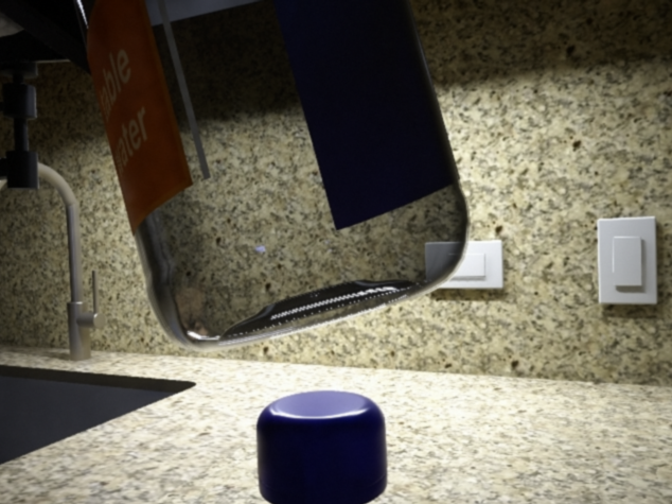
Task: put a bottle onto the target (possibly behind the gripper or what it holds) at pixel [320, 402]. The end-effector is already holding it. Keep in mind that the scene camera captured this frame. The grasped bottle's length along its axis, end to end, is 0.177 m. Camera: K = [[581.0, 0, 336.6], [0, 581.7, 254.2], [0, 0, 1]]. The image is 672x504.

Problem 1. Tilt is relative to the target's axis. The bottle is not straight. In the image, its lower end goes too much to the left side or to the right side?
right
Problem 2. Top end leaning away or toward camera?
away
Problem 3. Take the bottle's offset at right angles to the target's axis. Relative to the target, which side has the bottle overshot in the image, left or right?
Right
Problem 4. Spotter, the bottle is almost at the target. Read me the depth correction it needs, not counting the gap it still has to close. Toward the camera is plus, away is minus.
-16.0 mm
